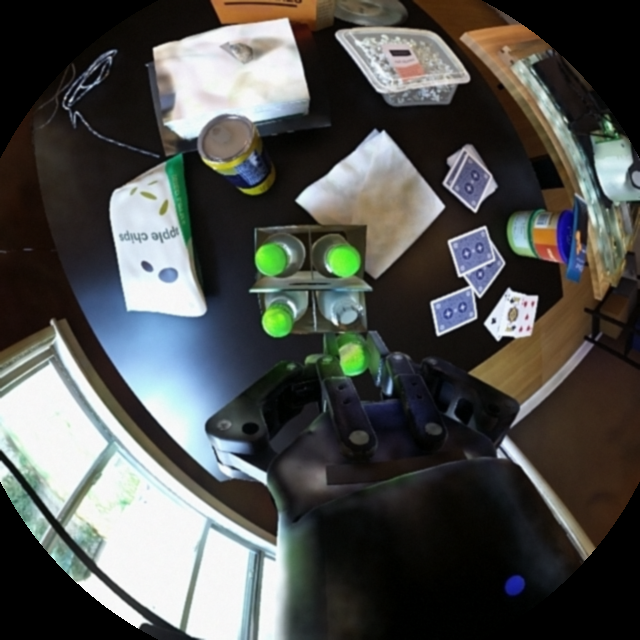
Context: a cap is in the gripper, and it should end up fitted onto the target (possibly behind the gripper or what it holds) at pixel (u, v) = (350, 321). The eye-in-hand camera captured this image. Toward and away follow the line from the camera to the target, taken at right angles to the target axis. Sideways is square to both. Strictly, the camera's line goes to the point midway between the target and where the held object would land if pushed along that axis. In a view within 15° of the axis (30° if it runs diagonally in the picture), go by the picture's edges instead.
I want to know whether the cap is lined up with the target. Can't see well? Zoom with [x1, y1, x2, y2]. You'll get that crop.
[280, 280, 380, 380]
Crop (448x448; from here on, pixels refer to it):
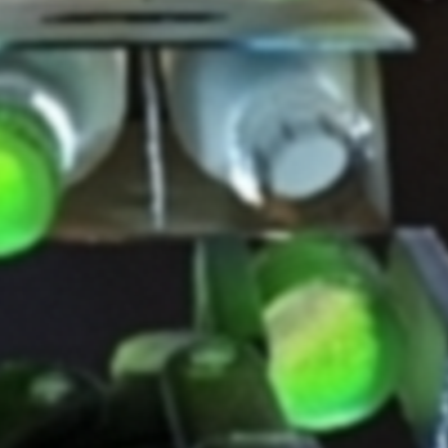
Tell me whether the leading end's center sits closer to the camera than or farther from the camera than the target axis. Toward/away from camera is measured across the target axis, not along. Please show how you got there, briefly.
Leading end at [307, 304], target at [318, 184]
Gap along the axis ≈ 31.8 mm
Pushed straight on, it lands at [281, 235]
Its miss has a component of 31.1 px farther from the camera
Scale that way ≈ 5.08 px/mm
Offset = 31.1 / 5.08 = 6.1 mm
Answer: Farther
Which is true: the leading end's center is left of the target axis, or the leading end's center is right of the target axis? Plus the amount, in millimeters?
Left, 10.2 mm
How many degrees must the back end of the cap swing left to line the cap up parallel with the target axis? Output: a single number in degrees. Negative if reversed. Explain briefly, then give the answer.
Leading end at [307, 304]
10 mm back along its center line: [319, 334]
If it were straight, that would be at [317, 331]
The difference has a component of 0.0 px left
At about 6.66 px/mm, that's 0.0 / 6.66 = 0.0 mm
Its back end leans asin(0.0 / 10) = 0° that way
Answer: 0
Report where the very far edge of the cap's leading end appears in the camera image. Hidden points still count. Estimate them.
[337, 366]
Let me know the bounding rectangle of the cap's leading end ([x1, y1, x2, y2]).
[227, 229, 386, 375]
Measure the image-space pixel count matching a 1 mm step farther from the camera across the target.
5.1
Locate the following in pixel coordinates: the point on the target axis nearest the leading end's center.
[351, 245]
